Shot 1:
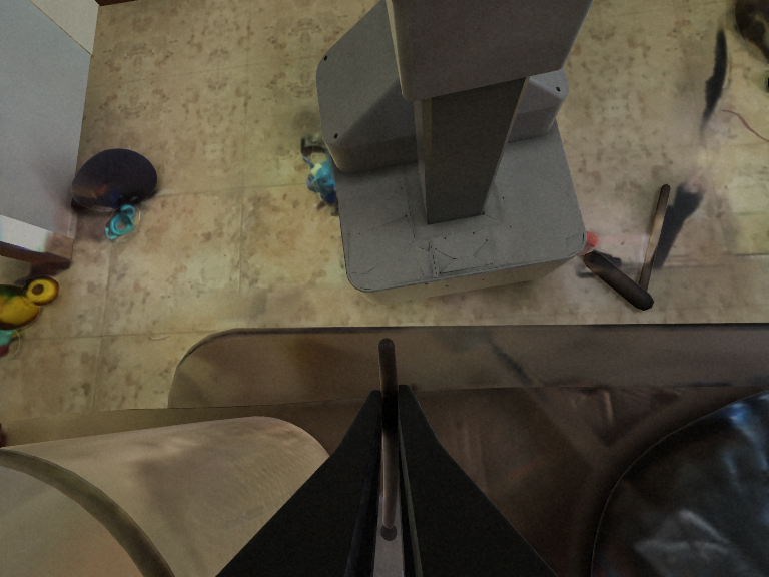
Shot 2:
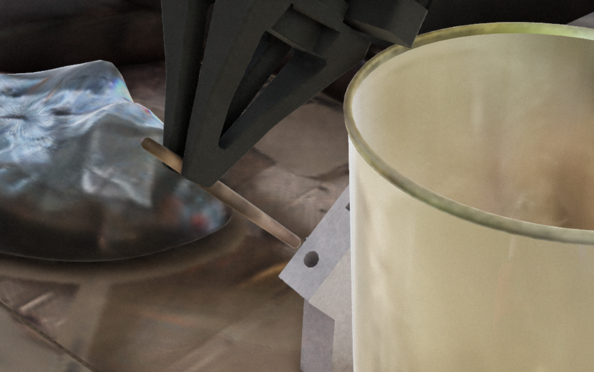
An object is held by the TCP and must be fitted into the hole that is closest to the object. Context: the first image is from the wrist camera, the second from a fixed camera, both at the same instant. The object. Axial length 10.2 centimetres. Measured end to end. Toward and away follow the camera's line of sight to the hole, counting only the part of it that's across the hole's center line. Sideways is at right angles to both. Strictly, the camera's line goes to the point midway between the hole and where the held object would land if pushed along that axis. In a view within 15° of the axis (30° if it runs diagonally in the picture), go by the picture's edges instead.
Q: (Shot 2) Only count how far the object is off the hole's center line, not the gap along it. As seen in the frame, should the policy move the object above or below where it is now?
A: Below
